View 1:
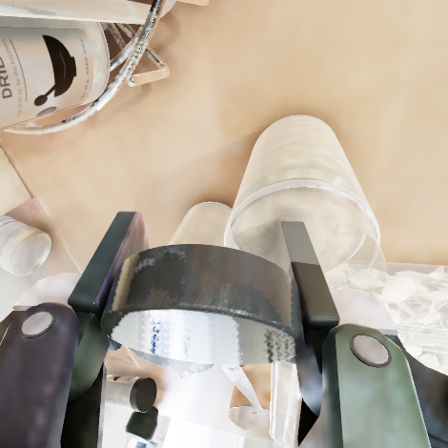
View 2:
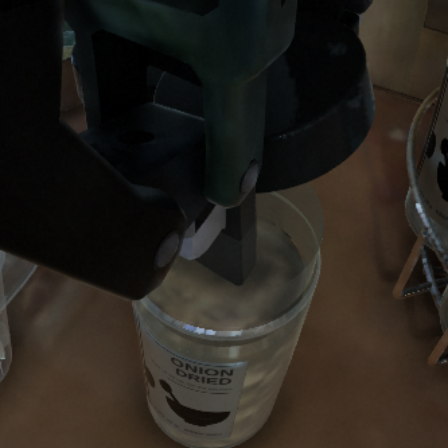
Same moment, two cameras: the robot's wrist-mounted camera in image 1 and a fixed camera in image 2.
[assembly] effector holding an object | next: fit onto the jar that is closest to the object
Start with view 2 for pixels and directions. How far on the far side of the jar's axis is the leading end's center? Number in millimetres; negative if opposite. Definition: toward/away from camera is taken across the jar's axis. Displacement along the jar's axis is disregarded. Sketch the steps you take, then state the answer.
View 2: leading end at [271, 116], jar at [226, 211]
View 1: leading end at [205, 294], jar at [295, 280]
Let g be the gap along the axis, d the offset away from view 2's camera, and s the offset to the right in view 2
s ≈ 7.6 mm
In view 2 it looks 20.5 mm out along the axis: 0.67 g + 0.74 d - 0.04 s = 20.5
In view 1 it looks -21.4 mm across the axis (right is positive): -0.97 d - 0.24 s = -21.4
Solving: g = 8.8 mm, d = 20.2 mm
Answer: 20.2
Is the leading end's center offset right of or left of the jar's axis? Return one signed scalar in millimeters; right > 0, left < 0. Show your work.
Leading end at [271, 116], jar at [226, 211]
Gap along the axis ≈ 8.8 mm
Pushed straight on, it lands at [268, 147]
Its miss has a component of 36.2 px right
Scale that way ≈ 4.75 px/mm
Offset = 36.2 / 4.75 = 7.6 mm
Answer: 7.6
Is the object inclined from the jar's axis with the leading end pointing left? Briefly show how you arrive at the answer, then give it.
Leading end at [271, 116]
10 mm back along its center line: [258, 78]
If it were straight, that would be at [274, 76]
The difference has a component of 15.6 px left
At about 4.97 px/mm, that's 15.6 / 4.97 = 3.1 mm
Its back end leans asin(3.1 / 10) = 18° that way, so its leading end points right
Answer: No
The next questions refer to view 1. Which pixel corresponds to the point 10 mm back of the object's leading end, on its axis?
[201, 334]
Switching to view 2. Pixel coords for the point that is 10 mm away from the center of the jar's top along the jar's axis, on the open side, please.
[228, 175]
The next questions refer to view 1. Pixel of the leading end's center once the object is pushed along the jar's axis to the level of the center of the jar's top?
[213, 270]
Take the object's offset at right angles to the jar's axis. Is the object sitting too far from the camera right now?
Yes
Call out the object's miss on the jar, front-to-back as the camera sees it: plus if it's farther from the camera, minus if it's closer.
+2.3 mm
